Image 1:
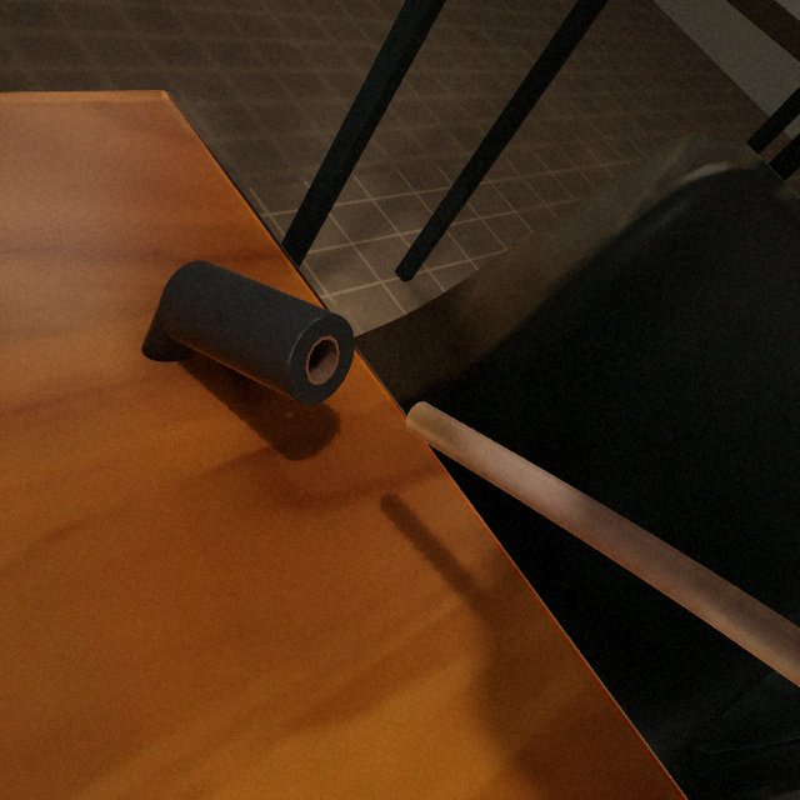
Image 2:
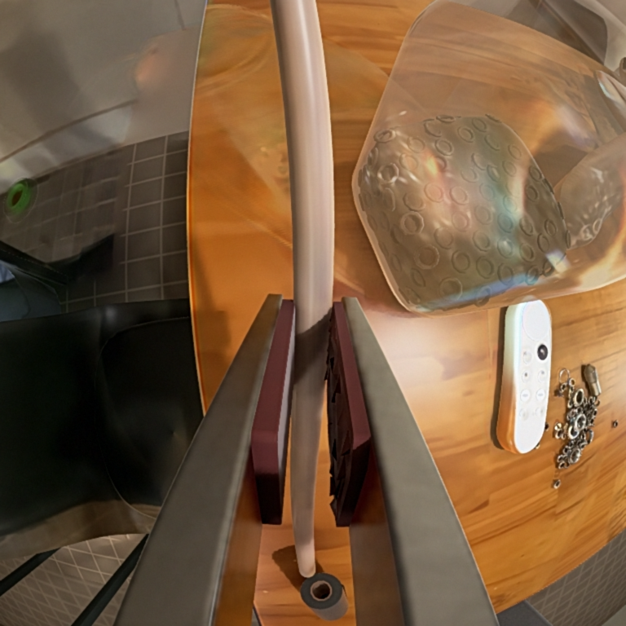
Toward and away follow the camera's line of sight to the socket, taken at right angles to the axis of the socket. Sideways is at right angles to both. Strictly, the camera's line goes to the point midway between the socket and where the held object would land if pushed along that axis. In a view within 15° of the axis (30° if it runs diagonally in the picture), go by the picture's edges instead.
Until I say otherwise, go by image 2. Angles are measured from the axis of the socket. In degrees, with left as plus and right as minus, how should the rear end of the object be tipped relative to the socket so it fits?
+7°
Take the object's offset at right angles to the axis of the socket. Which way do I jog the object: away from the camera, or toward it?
toward
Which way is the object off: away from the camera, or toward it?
away
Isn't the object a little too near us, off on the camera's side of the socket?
No
